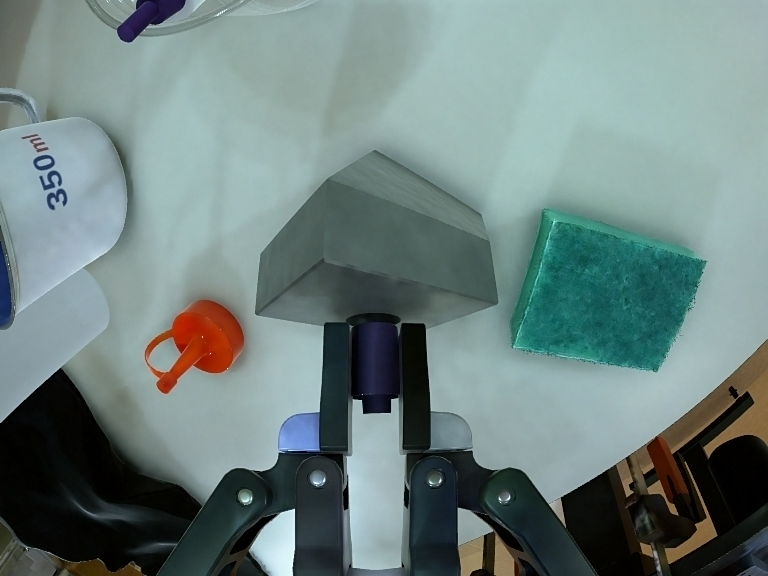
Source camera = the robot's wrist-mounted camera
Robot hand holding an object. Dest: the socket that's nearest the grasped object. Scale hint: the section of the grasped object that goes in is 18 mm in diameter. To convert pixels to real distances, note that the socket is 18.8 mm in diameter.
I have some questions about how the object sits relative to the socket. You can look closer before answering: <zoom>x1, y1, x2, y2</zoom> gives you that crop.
<zoom>260, 270, 430, 440</zoom>
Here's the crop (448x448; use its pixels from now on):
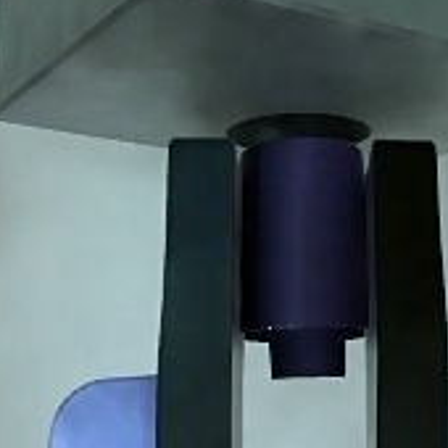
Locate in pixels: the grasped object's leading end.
(301, 153)
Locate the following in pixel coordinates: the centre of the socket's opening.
(298, 134)
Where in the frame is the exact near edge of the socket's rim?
(297, 113)
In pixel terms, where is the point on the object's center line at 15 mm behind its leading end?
(304, 271)
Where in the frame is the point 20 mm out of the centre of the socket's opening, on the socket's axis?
(301, 289)
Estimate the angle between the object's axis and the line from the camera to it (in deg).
74
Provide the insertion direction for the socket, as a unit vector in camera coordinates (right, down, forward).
[-0.03, -0.93, 0.36]
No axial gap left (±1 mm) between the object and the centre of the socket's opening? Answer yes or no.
No
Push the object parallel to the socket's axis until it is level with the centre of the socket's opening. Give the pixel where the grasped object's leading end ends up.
(300, 129)
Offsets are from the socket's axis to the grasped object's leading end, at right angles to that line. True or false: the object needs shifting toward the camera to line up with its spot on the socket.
False
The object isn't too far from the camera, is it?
No, it isn't.
